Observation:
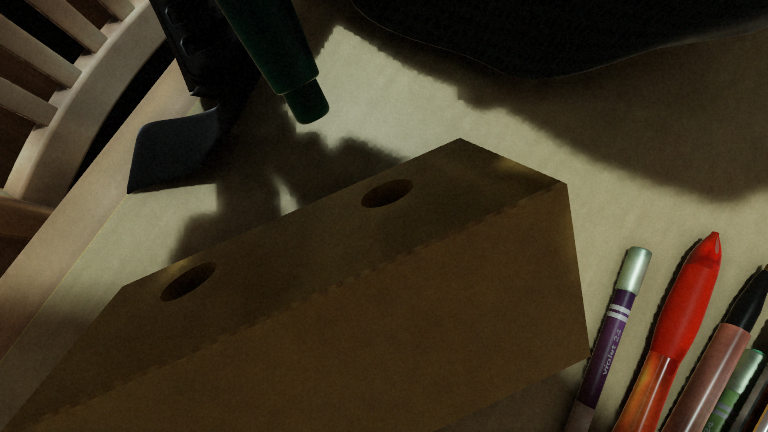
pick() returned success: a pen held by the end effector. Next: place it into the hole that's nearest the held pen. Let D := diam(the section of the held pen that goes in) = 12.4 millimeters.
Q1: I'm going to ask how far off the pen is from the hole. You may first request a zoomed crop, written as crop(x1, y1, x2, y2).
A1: crop(60, 0, 440, 380)
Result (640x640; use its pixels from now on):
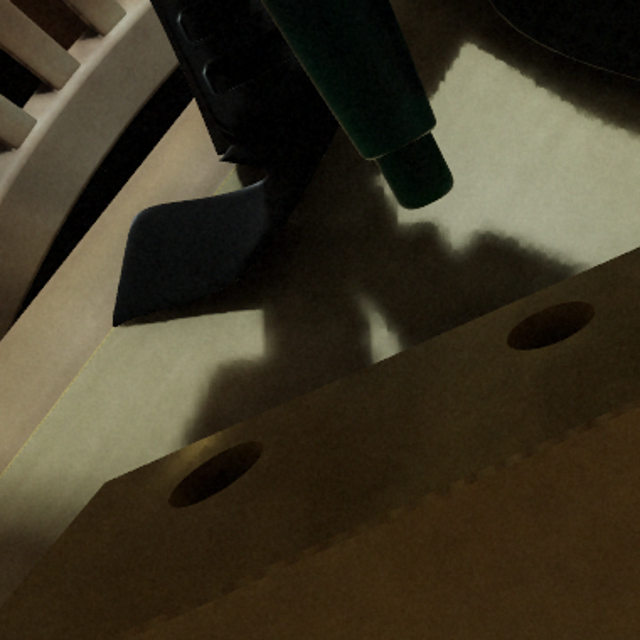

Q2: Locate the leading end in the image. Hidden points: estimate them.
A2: (431, 200)

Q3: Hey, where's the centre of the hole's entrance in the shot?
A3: (550, 324)

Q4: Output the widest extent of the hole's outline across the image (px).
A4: 94

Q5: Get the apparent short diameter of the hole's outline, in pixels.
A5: 36

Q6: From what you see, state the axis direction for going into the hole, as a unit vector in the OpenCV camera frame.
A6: [0.35, 0.83, 0.43]

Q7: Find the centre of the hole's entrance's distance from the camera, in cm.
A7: 8.2 cm

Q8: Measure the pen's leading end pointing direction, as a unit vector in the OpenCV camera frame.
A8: [0.39, 0.80, 0.46]

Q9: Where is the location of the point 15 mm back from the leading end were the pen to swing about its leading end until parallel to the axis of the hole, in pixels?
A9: (377, 82)

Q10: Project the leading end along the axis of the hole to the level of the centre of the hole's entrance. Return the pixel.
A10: (493, 336)

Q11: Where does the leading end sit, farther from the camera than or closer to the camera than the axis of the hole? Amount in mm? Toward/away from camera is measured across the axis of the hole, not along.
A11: 4.6 mm farther

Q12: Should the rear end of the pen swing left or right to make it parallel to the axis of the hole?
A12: Right

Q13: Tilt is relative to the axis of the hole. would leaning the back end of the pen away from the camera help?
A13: yes

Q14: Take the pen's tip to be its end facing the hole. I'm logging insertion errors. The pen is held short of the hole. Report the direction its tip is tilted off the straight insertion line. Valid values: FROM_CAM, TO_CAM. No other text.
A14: FROM_CAM
